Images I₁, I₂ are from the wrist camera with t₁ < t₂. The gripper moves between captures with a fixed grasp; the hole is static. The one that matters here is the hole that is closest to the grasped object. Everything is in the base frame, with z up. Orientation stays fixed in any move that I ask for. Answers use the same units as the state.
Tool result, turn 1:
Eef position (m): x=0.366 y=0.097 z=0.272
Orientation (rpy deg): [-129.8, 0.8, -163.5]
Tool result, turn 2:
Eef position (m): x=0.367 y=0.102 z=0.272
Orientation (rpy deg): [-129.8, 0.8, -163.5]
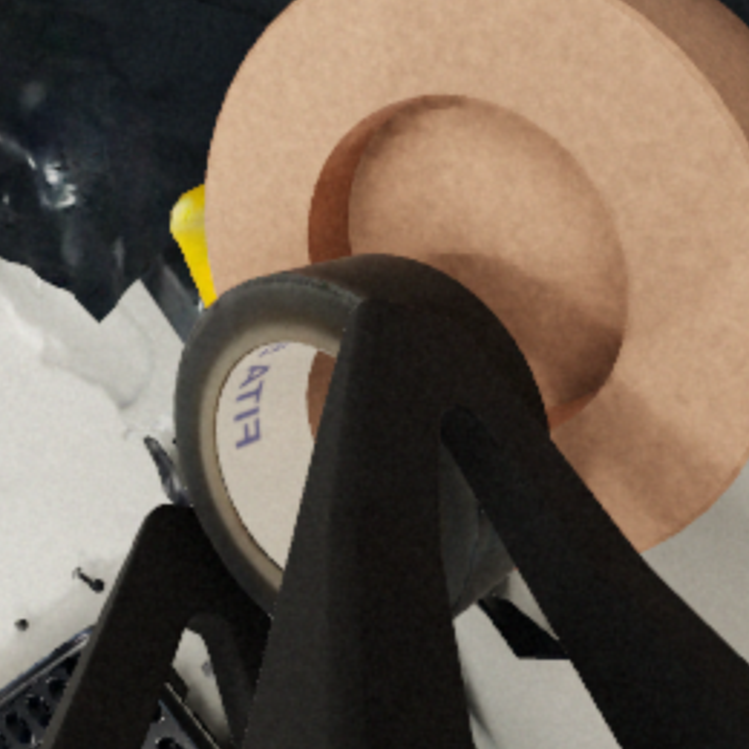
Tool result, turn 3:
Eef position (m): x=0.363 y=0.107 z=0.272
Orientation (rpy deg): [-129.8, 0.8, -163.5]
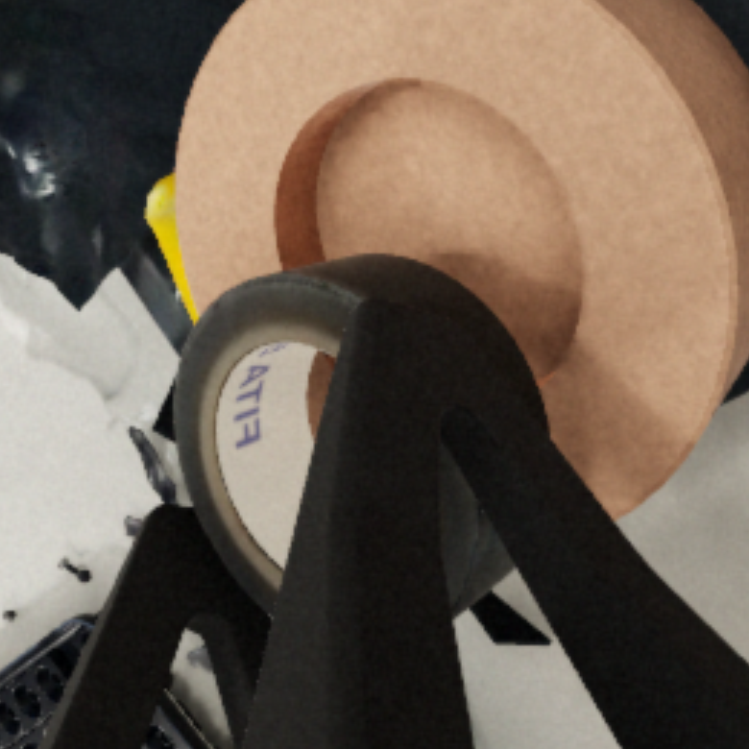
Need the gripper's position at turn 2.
x=0.367 y=0.102 z=0.272
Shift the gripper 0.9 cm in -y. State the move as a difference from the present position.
x=0.000 y=-0.009 z=0.000
